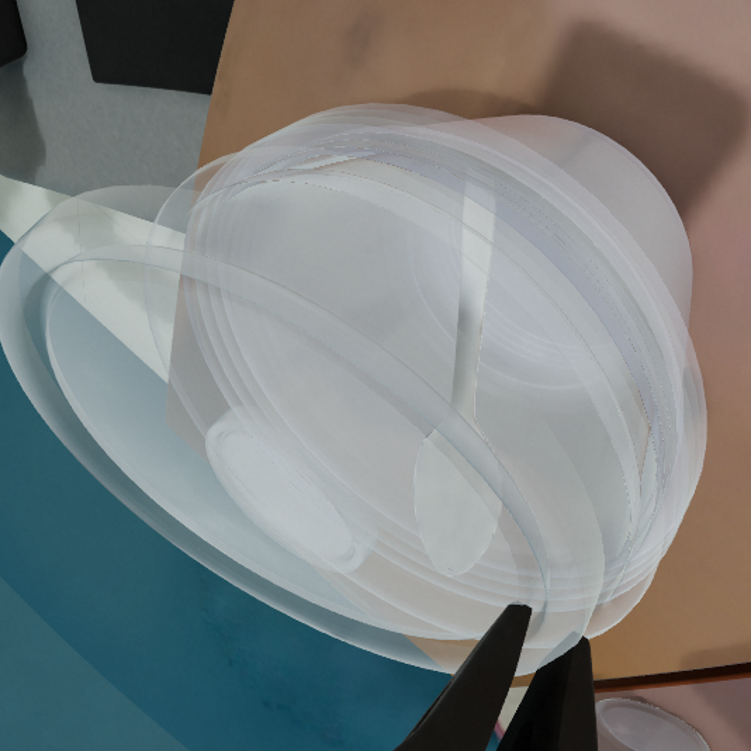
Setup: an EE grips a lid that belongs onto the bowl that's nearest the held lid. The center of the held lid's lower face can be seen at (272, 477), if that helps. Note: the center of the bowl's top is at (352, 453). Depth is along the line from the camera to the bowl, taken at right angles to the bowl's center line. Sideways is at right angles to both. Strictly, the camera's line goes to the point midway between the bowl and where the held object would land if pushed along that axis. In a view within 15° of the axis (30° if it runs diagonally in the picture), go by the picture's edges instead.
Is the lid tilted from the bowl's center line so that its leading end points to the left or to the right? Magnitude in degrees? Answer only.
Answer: Left, 9°
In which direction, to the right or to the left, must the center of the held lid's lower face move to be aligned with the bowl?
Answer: Right
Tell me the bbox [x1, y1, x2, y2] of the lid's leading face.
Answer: [18, 185, 603, 648]
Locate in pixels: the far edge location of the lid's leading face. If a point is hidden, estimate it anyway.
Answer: (221, 544)
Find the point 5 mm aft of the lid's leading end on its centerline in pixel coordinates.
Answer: (258, 499)
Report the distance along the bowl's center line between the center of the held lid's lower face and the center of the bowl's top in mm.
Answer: 14.3 mm
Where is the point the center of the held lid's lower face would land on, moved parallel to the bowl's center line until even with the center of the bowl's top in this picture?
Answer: (321, 427)
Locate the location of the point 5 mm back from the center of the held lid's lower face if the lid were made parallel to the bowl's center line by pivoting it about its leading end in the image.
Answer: (254, 496)
